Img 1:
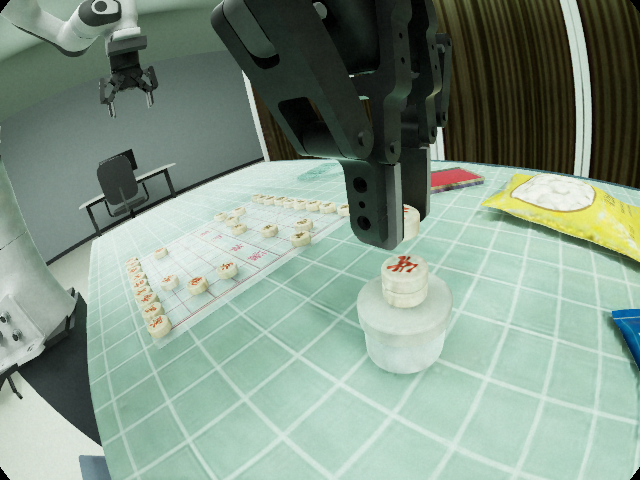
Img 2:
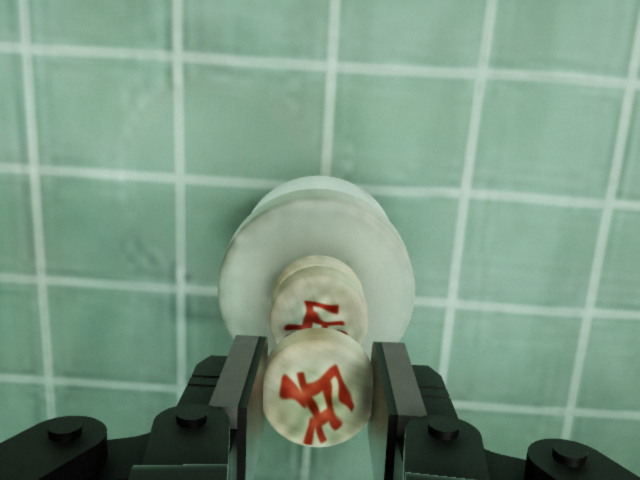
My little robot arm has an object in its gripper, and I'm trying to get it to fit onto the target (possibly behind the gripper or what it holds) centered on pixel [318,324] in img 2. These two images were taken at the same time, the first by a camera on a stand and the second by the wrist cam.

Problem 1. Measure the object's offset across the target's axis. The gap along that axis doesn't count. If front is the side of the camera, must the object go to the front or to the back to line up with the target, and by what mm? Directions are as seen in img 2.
To the front, 4.5 mm.
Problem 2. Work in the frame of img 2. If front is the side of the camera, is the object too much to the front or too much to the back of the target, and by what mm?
Too much to the back, 4.5 mm.
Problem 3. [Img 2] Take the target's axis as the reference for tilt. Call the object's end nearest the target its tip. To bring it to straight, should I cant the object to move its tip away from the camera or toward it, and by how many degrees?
Tip toward the camera, 3°
